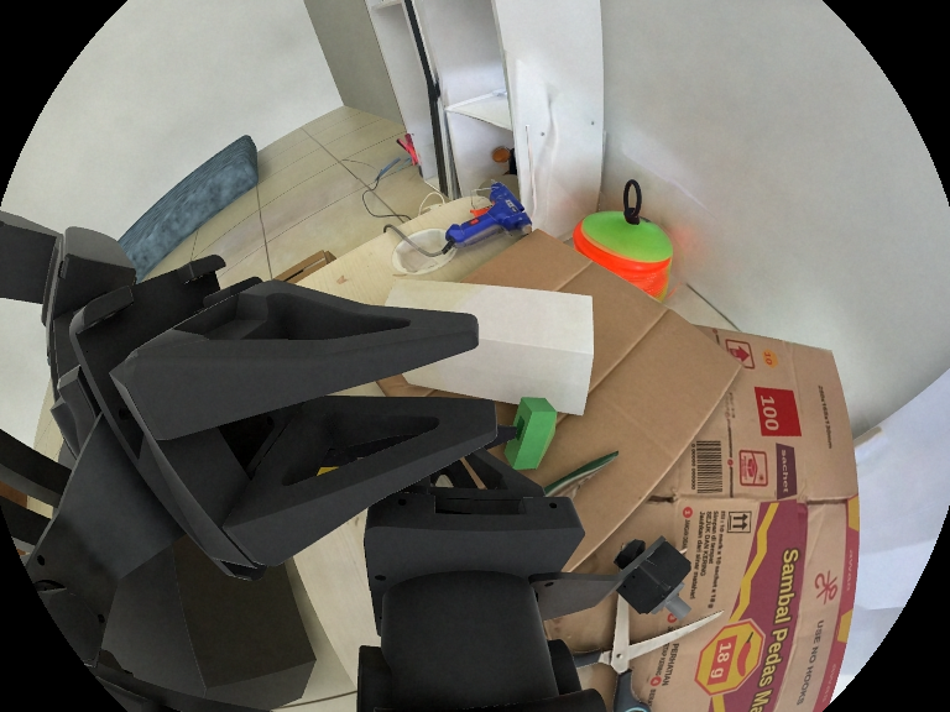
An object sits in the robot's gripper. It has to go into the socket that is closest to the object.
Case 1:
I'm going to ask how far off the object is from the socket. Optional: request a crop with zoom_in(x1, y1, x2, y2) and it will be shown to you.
zoom_in(450, 370, 580, 500)
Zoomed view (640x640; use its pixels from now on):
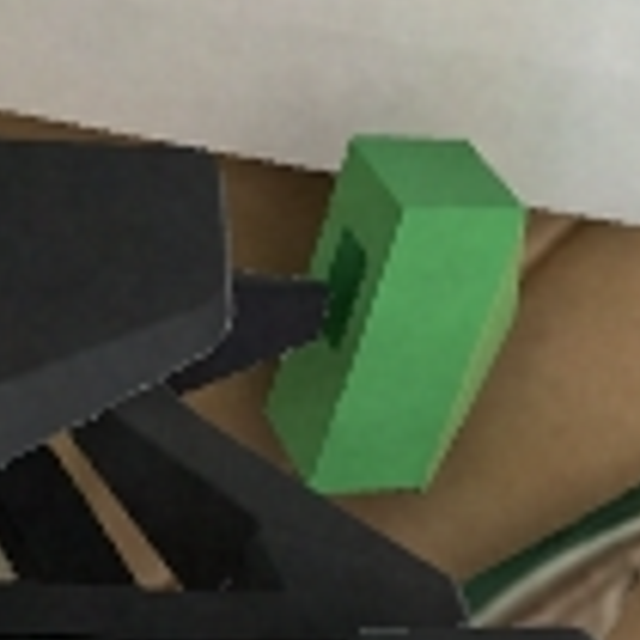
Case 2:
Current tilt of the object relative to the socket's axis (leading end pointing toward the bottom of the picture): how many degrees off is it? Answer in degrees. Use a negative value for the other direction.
-7
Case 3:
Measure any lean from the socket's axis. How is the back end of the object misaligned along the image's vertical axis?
Tilted down
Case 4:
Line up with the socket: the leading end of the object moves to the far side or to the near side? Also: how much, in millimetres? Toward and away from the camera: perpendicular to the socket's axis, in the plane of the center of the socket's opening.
far side, 4 mm
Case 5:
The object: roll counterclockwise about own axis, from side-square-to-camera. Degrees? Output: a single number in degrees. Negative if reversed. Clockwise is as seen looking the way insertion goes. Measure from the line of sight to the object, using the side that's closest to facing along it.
-34
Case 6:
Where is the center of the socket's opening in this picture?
(340, 289)
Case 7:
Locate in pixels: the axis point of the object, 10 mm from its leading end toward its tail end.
(255, 319)
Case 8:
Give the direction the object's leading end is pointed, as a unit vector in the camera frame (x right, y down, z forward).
[0.91, -0.02, 0.40]
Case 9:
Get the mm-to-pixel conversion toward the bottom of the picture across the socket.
7.5
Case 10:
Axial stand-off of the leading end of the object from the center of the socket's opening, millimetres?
5 mm
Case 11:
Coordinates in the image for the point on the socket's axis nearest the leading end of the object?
(308, 290)
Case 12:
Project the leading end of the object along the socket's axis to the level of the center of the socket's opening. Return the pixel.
(356, 309)
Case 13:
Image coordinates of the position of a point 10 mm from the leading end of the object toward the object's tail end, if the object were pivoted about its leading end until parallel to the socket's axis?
(253, 310)
